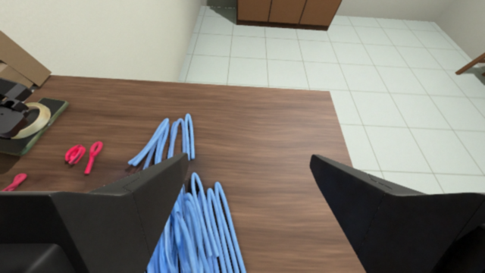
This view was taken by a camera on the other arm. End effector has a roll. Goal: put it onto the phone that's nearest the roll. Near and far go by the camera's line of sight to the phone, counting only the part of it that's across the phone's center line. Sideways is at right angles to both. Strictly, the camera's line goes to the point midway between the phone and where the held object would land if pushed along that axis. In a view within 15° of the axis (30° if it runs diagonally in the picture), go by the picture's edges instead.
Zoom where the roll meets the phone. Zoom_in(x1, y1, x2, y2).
zoom_in(0, 70, 120, 190)
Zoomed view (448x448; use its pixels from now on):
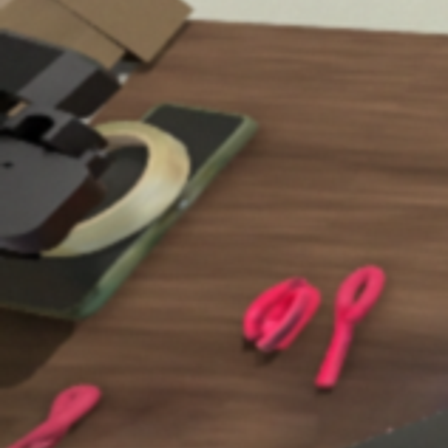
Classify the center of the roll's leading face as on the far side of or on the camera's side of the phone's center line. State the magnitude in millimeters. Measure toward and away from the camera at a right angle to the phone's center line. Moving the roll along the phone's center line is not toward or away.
Unclear from this view: somewhere between 1.0 mm to the far side and 11.0 mm to the far side. I'd look again from closer, or from another side.
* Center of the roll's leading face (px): (106, 191)
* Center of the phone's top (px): (116, 197)
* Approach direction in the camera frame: [-0.05, 0.47, 0.88]
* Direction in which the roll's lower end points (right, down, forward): [-0.03, 0.46, 0.89]
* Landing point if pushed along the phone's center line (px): (111, 193)
